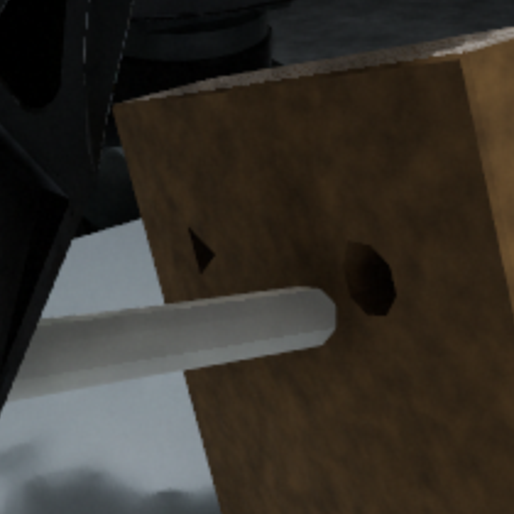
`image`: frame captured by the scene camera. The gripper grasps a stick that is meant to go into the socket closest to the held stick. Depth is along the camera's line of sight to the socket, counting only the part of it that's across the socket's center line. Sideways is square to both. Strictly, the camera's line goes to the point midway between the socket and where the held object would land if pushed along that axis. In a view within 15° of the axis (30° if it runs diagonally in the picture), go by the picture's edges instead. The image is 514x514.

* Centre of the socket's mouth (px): [368, 280]
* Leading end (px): [311, 317]
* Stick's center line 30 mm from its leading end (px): [84, 348]
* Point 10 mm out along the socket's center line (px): [286, 316]
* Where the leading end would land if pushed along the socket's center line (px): [325, 310]
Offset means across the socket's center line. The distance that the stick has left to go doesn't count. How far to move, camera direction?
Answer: 10.2 mm toward the camera.
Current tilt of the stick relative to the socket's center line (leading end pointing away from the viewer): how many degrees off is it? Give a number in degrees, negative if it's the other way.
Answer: 23
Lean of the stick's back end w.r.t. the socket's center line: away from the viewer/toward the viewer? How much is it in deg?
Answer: Toward, 23°
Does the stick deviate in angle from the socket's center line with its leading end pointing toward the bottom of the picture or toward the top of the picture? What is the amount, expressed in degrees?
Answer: Down, 10°
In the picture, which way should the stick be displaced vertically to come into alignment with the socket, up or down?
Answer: Up
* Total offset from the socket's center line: 1.02 cm
